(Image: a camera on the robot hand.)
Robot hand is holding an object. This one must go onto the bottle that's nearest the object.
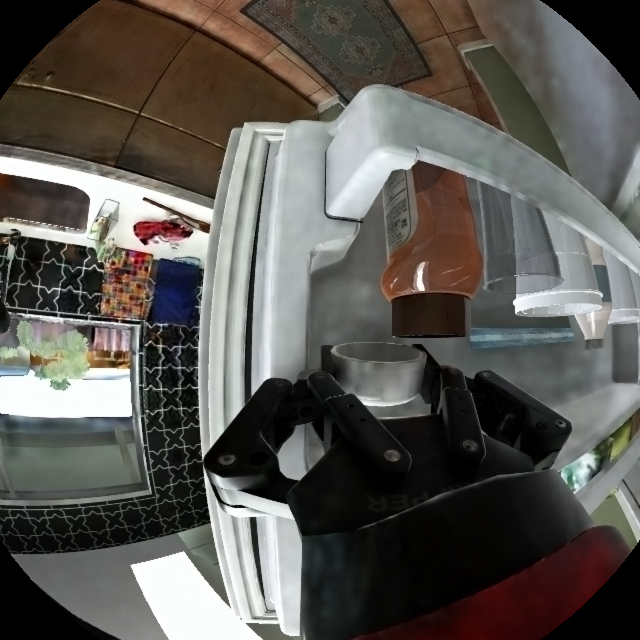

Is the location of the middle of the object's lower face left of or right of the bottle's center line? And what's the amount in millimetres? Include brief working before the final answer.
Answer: Leading end at (378,350), bottle at (431,337)
Gap along the axis ≈ 7.9 mm
Pushed straight on, it lands at (379,336)
Its miss has a component of 52.1 px left
Scale that way ≈ 1.72 px/mm
Offset = 52.1 / 1.72 = 30.3 mm
So: Left, 30.3 mm
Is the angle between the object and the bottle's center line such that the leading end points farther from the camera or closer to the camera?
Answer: Closer
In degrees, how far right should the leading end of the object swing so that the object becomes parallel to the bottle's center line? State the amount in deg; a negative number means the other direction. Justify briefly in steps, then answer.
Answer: Leading end at (378,350)
20 mm back along its center line: (376,384)
If it were straight, that would be at (378,386)
The difference has a component of 2.1 px left
At about 1.73 px/mm, that's 2.1 / 1.73 = 1.2 mm
Its rear end leans asin(1.2 / 20) = 3° that way, so its leading end points right
So: -3
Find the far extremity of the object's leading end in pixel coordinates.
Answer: (383,342)
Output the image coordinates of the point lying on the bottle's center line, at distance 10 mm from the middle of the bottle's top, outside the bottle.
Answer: (430,354)
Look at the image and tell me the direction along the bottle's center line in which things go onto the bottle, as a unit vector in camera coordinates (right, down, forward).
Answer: [0.02, -1.00, 0.09]
